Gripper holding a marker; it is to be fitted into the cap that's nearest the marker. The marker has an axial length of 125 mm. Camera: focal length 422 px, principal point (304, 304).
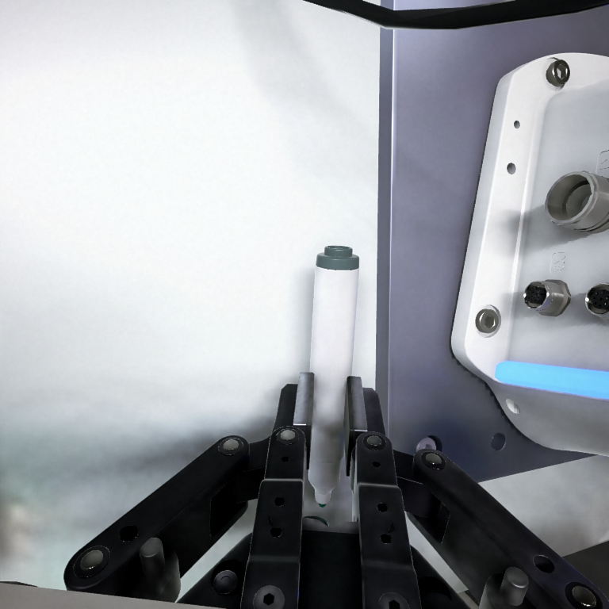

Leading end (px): (322, 506)
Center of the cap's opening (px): (311, 525)
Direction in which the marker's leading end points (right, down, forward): [-0.04, 0.96, 0.27]
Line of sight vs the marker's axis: 49°
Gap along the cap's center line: 9.9 mm
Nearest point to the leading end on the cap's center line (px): (311, 506)
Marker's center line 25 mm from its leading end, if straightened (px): (321, 456)
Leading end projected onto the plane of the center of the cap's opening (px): (322, 525)
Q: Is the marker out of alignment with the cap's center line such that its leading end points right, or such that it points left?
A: Left
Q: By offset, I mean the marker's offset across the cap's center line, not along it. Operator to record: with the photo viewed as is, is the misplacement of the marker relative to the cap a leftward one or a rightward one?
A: Rightward
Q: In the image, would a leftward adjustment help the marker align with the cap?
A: Yes
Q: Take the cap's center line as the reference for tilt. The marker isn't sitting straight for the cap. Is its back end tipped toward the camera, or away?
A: Toward
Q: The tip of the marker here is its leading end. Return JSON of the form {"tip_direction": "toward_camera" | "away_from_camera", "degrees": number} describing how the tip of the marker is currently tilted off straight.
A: {"tip_direction": "away_from_camera", "degrees": 11}
